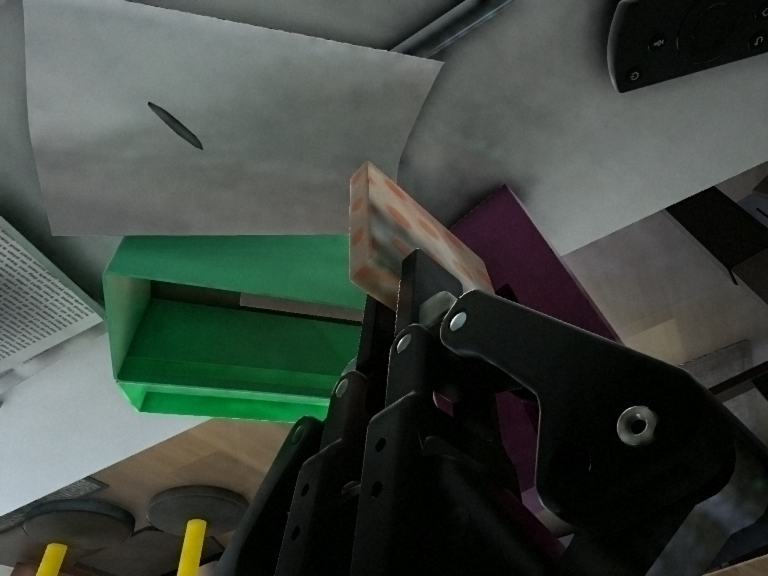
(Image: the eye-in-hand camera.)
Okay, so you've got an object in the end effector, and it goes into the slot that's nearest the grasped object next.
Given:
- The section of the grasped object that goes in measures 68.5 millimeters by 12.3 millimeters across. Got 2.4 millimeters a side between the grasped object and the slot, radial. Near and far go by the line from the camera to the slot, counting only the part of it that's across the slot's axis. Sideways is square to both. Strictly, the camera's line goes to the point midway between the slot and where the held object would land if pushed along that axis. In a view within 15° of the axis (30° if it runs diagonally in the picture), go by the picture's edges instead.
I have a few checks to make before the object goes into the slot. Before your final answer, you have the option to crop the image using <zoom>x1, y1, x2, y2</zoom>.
<zoom>300, 160, 630, 490</zoom>
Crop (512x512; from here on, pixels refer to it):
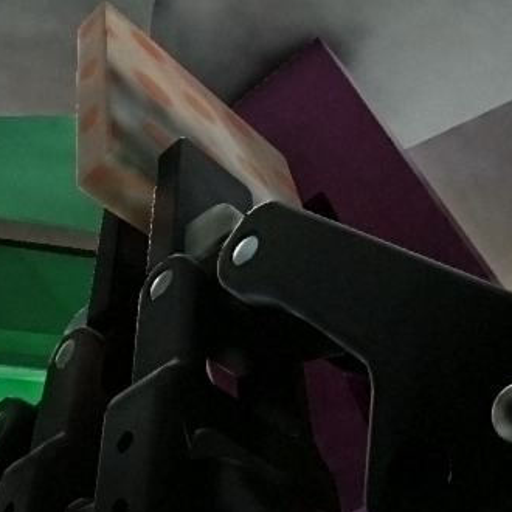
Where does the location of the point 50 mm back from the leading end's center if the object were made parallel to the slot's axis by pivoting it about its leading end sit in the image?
(177, 144)
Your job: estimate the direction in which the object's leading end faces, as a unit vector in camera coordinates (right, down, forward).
[0.75, 0.49, 0.45]
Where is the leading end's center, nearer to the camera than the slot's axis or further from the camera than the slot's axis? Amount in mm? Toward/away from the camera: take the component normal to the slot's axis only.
further, 13.9 mm
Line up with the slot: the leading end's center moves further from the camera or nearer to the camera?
nearer
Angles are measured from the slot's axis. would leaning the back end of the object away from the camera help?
no
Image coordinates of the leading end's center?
(295, 242)
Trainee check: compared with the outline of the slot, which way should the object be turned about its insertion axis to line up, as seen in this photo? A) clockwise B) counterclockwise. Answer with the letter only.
B
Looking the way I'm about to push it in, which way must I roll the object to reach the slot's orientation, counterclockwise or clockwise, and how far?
Counterclockwise, 3°.
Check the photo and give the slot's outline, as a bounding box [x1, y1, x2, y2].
[277, 189, 432, 429]
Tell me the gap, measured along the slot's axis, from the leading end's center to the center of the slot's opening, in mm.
11.6 mm
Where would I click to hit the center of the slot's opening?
(342, 294)
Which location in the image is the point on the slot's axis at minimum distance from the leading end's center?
(318, 275)
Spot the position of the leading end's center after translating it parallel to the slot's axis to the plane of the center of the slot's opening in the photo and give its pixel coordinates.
(318, 262)
